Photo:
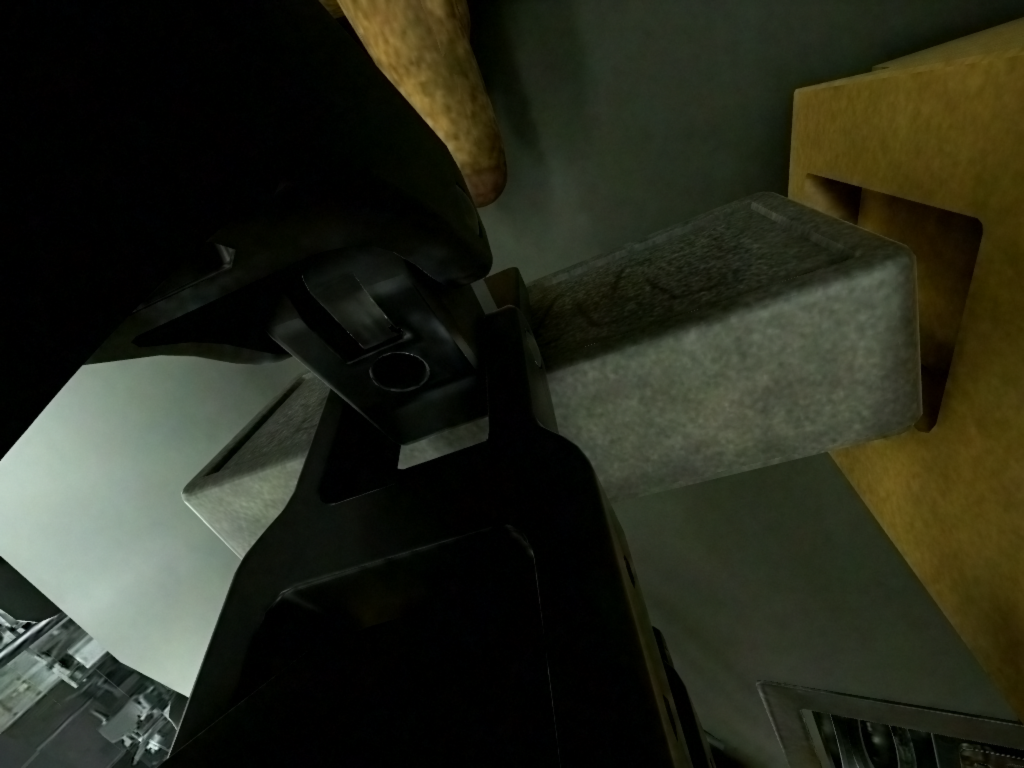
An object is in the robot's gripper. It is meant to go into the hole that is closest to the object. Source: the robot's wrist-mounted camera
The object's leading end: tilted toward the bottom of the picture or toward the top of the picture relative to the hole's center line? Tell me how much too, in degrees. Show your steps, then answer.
Leading end at (835, 286)
50 mm back along its center line: (568, 374)
If it were straight, that would be at (556, 324)
The difference has a component of 51.2 px toward the bottom of the picture
At about 4.89 px/mm, that's 51.2 / 4.89 = 10.5 mm
Its rear end leans asin(10.5 / 50) = 12° that way, so its leading end points toward the top of the picture
Final answer: up, 12°
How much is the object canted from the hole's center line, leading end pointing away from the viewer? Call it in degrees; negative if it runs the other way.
-2
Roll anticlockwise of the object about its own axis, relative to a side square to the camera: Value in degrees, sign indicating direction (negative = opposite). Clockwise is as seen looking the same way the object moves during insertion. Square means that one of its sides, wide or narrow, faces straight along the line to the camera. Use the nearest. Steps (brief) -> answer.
Across its leading end, its midline runs from (825, 206) to (844, 355)
Square to the camera, that would run from (809, 208) to (862, 364)
So it's rolled about 27° clockwise
Final answer: -27
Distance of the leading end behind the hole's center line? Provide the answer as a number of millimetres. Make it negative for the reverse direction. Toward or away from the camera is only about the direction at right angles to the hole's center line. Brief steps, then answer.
Leading end at (835, 286), hole at (856, 283)
Gap along the axis ≈ 5.8 mm
Pushed straight in, it lands at (873, 281)
Its miss has a component of 17.0 px toward the viewer
Scale that way ≈ 2.9 px/mm
Offset = 17.0 / 2.9 = 5.9 mm
Final answer: -5.9
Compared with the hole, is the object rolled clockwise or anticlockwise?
clockwise
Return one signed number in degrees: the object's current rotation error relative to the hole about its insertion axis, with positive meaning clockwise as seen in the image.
2
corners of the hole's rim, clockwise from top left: (805, 172), (987, 212), (930, 445), (795, 316)
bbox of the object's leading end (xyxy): [769, 187, 932, 429]
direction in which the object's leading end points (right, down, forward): [0.91, -0.31, -0.28]
